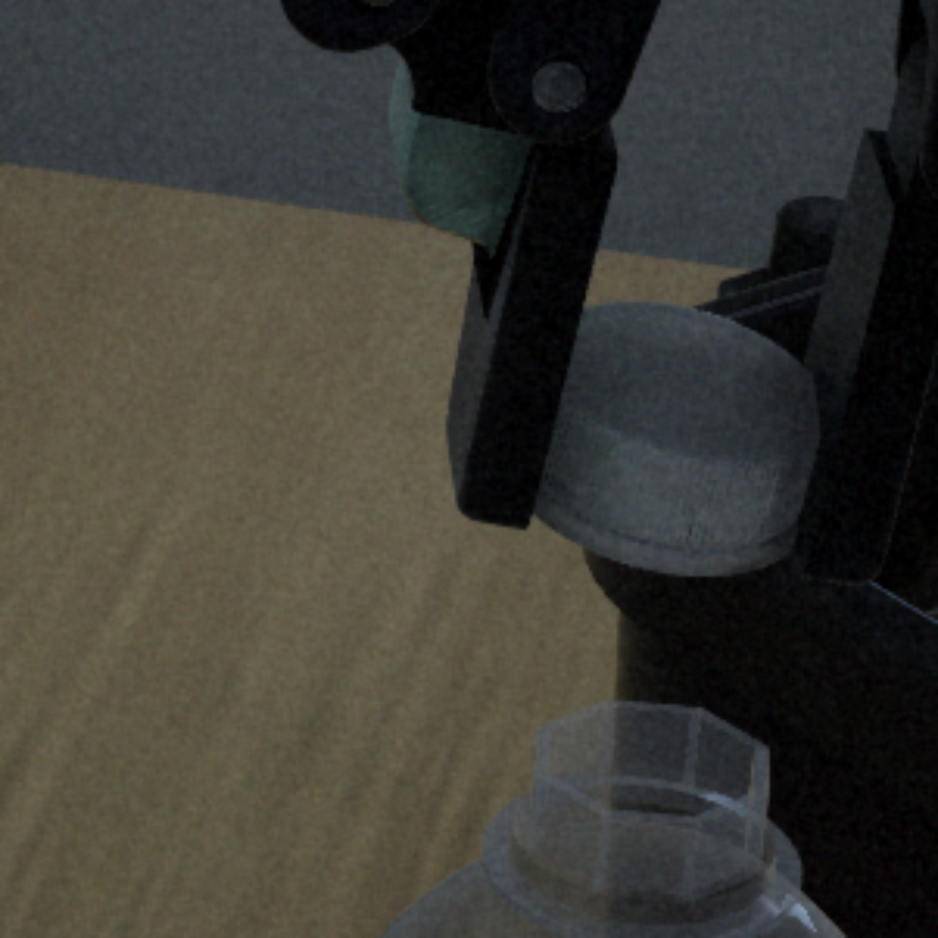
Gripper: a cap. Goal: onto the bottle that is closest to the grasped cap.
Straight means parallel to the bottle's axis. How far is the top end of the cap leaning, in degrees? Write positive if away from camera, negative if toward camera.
-4°

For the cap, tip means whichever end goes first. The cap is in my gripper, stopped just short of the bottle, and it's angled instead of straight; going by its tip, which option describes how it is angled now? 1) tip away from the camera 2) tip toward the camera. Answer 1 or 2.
1

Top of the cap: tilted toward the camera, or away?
Toward

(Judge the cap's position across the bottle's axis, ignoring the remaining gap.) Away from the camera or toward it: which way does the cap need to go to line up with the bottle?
toward

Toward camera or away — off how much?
5 mm away from the camera.

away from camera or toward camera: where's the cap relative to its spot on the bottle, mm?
away from camera, 5 mm

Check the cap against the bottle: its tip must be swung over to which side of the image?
Right

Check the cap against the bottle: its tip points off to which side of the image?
Left

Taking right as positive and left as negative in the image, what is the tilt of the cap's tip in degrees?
-8°

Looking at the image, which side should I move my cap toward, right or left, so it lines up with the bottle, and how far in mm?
Right, 3 mm
